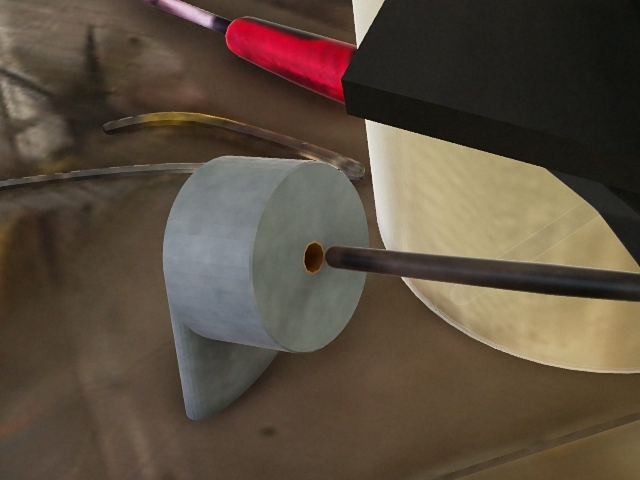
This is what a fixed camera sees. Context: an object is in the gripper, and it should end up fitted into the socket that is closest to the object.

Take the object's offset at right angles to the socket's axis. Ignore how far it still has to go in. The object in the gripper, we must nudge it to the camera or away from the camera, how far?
To the camera, 3.3 mm.
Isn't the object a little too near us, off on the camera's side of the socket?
No
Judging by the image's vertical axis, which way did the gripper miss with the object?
Up
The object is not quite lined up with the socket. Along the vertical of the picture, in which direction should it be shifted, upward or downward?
Downward
